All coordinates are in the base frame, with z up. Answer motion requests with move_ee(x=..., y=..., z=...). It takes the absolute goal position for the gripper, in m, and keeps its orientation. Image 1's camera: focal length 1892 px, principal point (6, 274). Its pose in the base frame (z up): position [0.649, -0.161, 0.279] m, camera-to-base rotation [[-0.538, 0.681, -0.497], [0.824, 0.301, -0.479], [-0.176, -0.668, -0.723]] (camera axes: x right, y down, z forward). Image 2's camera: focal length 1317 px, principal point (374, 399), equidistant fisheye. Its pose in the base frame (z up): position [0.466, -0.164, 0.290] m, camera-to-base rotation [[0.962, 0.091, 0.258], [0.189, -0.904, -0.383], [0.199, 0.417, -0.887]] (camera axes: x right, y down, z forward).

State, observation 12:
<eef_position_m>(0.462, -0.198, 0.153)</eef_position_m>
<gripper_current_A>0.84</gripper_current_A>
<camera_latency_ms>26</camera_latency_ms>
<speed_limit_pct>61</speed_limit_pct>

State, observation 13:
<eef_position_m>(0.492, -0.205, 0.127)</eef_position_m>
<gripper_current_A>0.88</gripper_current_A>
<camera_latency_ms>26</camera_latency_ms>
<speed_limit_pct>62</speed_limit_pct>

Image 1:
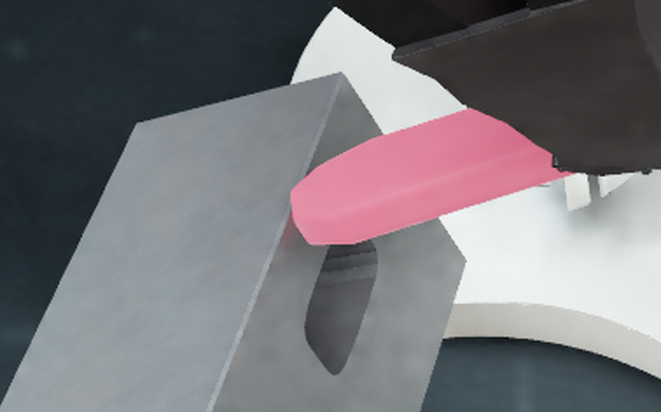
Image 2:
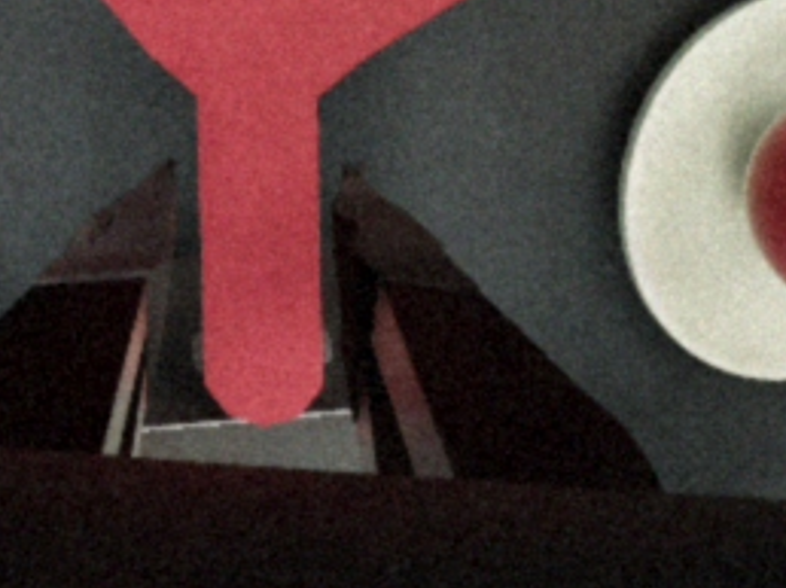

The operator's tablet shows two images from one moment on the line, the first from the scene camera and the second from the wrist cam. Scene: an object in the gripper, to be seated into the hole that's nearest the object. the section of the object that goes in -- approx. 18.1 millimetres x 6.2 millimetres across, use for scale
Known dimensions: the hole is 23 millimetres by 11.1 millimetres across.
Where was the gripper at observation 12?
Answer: (0.462, -0.198, 0.153)
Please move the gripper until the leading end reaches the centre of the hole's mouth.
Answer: move_ee(x=0.493, y=-0.200, z=0.114)
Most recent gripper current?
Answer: 0.88 A
